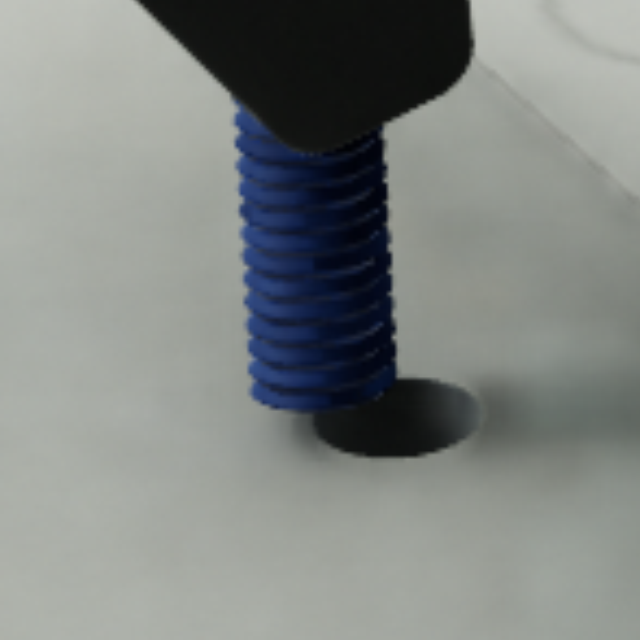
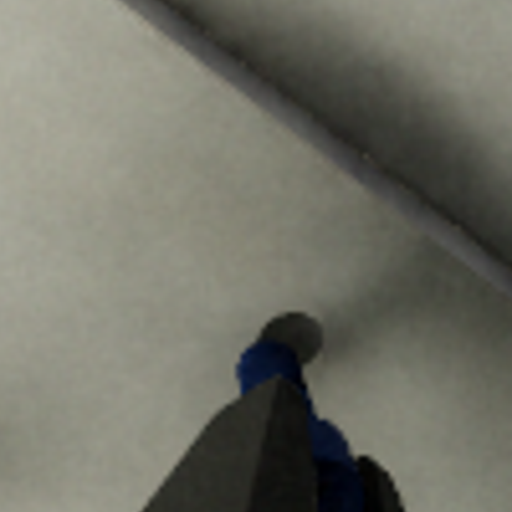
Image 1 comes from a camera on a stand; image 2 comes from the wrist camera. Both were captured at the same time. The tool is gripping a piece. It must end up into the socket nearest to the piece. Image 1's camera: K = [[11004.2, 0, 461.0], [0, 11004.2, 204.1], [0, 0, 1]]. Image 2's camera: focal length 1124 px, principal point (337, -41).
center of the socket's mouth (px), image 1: (398, 416)
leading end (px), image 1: (323, 385)
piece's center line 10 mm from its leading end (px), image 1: (314, 212)
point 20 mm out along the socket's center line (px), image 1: (375, 84)
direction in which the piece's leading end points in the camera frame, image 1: [0.05, 0.93, 0.35]
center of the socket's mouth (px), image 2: (290, 342)
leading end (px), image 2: (266, 365)
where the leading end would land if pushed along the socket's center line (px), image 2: (263, 355)
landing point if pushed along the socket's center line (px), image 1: (326, 419)
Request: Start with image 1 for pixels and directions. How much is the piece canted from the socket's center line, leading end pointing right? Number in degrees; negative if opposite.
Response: -1
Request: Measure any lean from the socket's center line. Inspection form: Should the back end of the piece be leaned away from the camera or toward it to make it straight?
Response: The back end should be leaned 6° toward the camera.
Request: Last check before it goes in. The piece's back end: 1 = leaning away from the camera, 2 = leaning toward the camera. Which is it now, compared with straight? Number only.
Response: 1
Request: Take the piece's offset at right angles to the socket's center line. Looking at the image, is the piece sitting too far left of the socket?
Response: Yes
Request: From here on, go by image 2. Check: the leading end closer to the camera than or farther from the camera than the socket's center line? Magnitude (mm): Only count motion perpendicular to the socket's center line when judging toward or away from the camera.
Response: farther, 0.4 mm
